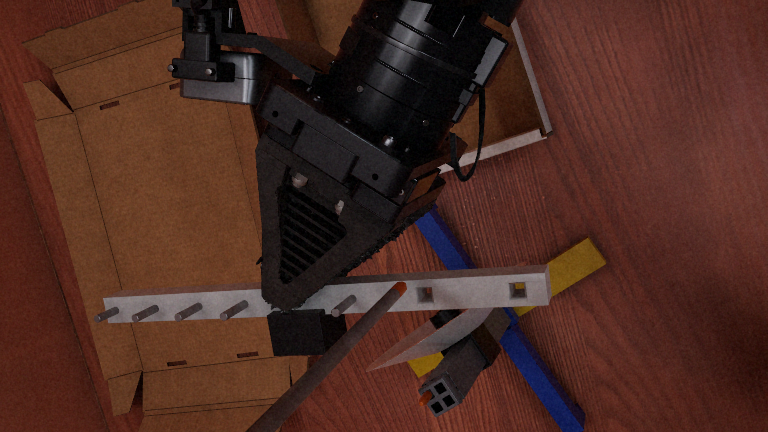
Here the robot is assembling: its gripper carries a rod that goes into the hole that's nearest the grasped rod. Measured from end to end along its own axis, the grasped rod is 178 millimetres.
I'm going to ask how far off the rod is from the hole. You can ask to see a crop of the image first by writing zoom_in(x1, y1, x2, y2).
zoom_in(370, 230, 470, 330)
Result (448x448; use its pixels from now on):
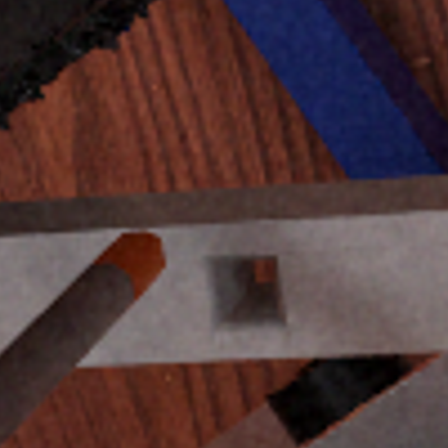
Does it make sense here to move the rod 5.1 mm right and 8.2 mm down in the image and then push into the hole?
Yes. It's already straight, so go ahead.
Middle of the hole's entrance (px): (245, 292)
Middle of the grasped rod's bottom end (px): (150, 245)
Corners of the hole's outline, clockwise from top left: (209, 262), (272, 259), (281, 322), (218, 326)
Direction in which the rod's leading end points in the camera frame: [0.30, -0.19, 0.93]
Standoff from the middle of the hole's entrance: 14.6 mm
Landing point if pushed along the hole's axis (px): (194, 206)
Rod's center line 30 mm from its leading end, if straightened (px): (44, 338)
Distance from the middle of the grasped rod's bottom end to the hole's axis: 9.7 mm
